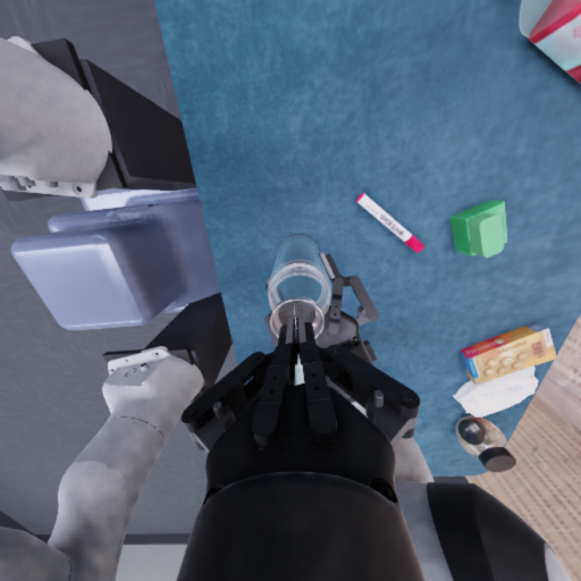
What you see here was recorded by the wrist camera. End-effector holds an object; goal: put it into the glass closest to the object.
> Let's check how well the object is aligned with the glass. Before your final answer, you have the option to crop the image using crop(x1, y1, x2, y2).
crop(260, 260, 380, 380)
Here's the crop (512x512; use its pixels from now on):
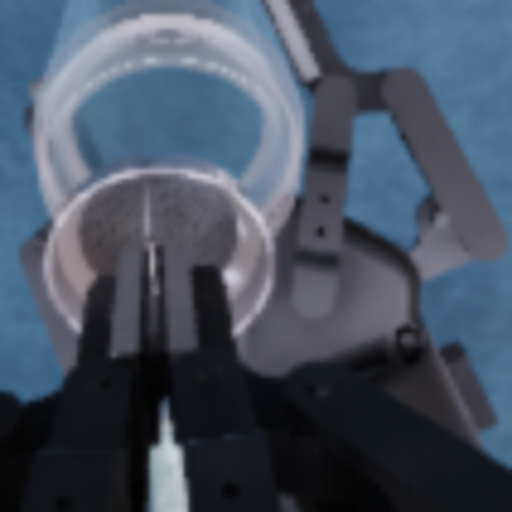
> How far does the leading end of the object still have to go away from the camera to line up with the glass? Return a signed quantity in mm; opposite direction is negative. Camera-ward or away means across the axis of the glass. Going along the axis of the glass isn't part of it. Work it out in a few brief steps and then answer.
Leading end at (158, 233), glass at (168, 177)
Gap along the axis ≈ 5.6 mm
Pushed straight in, it lands at (158, 221)
Its miss has a component of 44.3 px farther from the camera
Scale that way ≈ 3.68 px/mm
Offset = 44.3 / 3.68 = 12.0 mm
=> -12.0
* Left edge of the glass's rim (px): (51, 179)
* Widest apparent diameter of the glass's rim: 235 px
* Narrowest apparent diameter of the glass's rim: 206 px
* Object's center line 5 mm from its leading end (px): (158, 245)
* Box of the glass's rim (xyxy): [52, 68, 286, 274]
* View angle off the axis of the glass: 27°
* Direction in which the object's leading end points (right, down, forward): [0.01, -0.44, 0.90]
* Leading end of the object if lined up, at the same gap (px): (169, 188)
